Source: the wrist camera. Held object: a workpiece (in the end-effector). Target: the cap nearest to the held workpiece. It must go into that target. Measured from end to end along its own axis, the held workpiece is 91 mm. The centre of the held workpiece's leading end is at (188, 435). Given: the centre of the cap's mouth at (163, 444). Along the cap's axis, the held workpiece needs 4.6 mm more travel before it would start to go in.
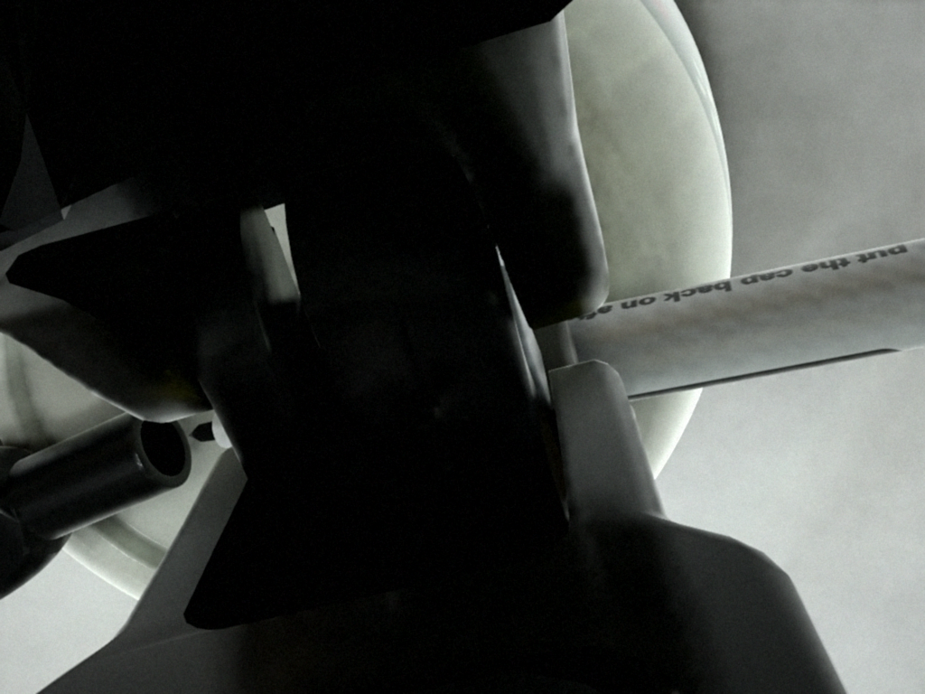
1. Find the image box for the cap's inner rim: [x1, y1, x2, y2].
[140, 414, 185, 476]
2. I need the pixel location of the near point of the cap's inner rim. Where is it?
(145, 452)
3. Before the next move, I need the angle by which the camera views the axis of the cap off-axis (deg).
56
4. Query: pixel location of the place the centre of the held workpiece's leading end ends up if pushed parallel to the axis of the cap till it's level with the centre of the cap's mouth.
(154, 450)
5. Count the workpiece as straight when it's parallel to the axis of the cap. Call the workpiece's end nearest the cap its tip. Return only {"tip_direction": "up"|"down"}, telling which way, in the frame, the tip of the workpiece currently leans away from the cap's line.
{"tip_direction": "up"}
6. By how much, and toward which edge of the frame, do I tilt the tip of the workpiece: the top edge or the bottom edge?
11° toward the bottom edge
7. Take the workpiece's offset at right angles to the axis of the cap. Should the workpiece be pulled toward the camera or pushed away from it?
pushed
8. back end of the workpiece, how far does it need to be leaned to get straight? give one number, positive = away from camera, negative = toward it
-4°
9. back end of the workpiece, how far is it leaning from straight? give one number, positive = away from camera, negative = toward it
+4°
